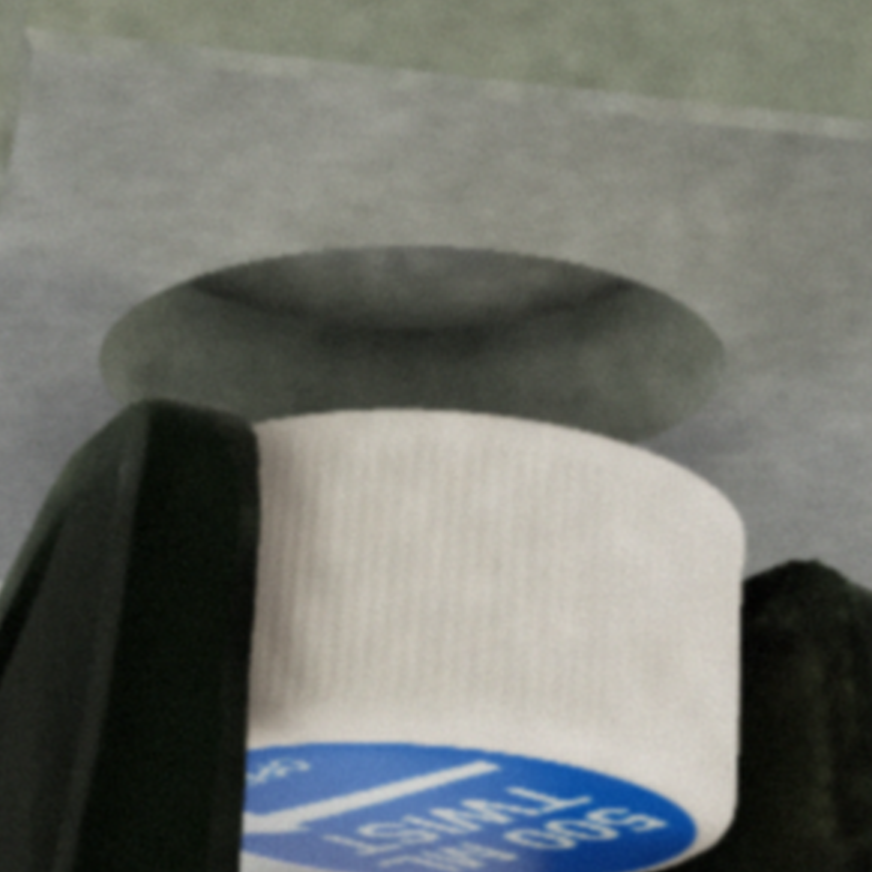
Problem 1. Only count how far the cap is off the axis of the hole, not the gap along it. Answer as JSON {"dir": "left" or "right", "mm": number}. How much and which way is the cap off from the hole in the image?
{"dir": "right", "mm": 1.5}
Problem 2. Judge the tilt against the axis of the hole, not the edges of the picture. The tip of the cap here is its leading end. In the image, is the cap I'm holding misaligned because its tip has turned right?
Yes
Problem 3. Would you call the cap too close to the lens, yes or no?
No
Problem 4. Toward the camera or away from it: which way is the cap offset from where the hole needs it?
Away
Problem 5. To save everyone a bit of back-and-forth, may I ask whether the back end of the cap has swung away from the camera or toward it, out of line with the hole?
Toward
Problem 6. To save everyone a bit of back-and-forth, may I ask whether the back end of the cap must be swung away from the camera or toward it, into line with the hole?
Away
